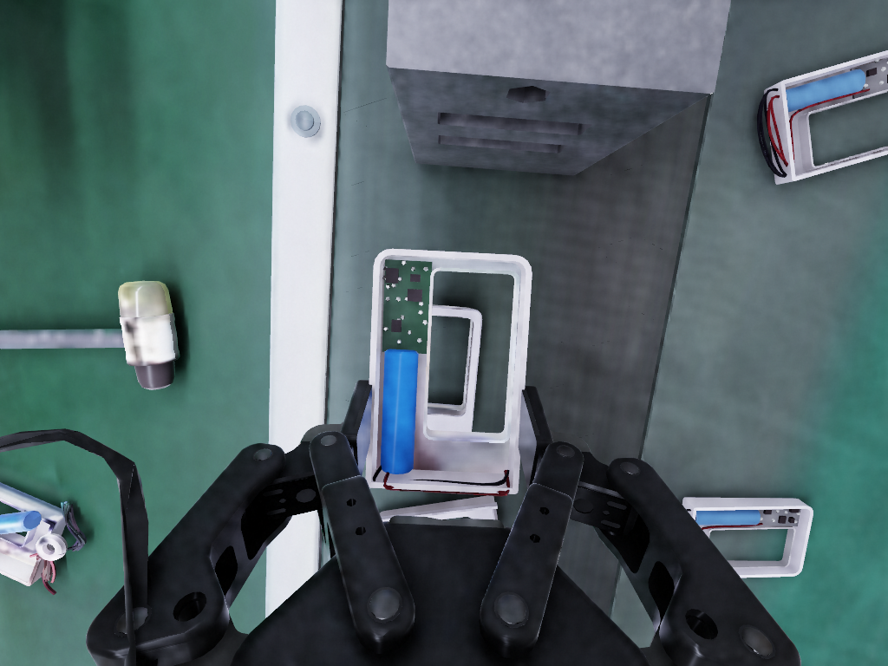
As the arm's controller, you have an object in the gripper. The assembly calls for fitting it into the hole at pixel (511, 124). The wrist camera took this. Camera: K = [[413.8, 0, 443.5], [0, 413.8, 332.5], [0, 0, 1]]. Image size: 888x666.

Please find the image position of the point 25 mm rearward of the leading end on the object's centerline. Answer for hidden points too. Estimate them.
[450, 314]
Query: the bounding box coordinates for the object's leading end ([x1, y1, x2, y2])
[381, 248, 525, 257]
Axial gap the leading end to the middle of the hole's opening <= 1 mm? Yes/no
no
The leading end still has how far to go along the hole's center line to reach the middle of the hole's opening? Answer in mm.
60 mm
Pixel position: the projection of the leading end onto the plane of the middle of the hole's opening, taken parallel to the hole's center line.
[465, 92]
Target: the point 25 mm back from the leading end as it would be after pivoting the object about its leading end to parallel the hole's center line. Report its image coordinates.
[448, 313]
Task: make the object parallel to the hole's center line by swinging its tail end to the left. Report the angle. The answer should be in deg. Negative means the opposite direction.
2
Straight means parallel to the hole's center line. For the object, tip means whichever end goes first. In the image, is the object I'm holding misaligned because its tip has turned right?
No
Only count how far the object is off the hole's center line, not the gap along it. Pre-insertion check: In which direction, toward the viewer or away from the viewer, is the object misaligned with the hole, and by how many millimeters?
Toward the viewer, 35 mm
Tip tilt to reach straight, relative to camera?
4° toward the camera.
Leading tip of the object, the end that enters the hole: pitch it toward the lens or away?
Toward the lens
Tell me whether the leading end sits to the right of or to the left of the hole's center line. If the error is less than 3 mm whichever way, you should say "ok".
left
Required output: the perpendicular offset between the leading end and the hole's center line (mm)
40
